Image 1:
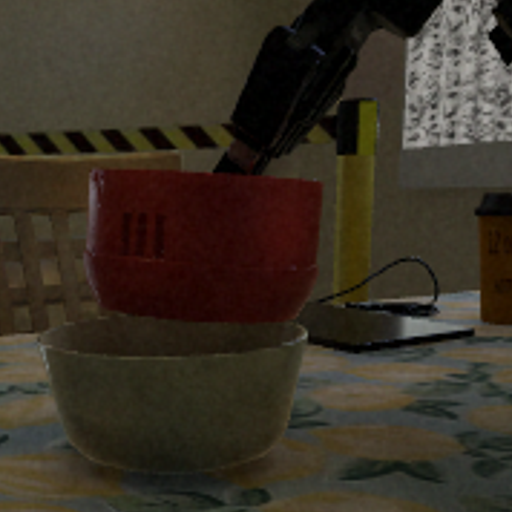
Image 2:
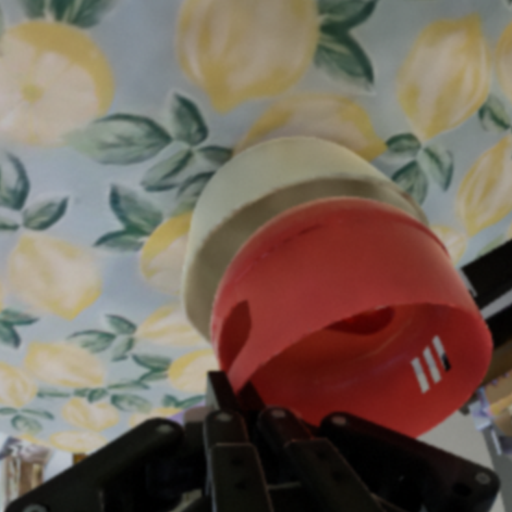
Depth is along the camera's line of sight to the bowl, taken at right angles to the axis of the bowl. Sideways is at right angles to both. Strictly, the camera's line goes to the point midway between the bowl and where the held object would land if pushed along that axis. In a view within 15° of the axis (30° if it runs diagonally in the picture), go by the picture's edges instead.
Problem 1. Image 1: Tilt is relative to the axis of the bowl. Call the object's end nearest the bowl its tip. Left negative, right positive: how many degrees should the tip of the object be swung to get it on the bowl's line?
5°
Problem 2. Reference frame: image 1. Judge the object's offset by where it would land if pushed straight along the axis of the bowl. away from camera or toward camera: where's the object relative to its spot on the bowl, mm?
toward camera, 2.2 mm
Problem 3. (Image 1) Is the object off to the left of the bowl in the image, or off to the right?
It's off to the right.
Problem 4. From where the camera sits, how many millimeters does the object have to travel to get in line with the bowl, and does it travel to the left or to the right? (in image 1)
13.3 mm, to the left
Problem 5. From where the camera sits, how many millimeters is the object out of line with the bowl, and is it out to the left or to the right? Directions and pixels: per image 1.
13.3 mm, to the right
